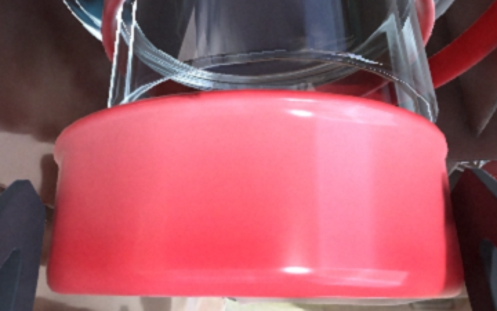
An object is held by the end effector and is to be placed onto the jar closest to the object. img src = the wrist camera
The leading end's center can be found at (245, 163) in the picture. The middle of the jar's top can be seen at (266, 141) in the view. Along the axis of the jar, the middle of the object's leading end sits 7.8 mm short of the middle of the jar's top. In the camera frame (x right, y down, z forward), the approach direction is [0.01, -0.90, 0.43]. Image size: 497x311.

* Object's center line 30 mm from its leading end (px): (246, 267)
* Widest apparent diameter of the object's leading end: 389 px
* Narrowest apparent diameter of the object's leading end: 109 px
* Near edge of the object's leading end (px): (236, 88)
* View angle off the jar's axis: 68 deg
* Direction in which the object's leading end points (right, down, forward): [0.01, -0.93, 0.36]
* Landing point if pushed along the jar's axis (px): (244, 139)
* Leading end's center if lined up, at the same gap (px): (267, 165)
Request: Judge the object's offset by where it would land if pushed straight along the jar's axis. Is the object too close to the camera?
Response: Yes.
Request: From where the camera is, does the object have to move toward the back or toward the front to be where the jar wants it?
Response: back
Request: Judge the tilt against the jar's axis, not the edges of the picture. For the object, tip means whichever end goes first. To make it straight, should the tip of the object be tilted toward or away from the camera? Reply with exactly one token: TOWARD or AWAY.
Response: AWAY
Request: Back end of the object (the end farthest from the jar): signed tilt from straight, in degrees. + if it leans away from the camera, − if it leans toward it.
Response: 4°
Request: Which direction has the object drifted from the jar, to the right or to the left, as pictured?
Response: It has drifted to the left.
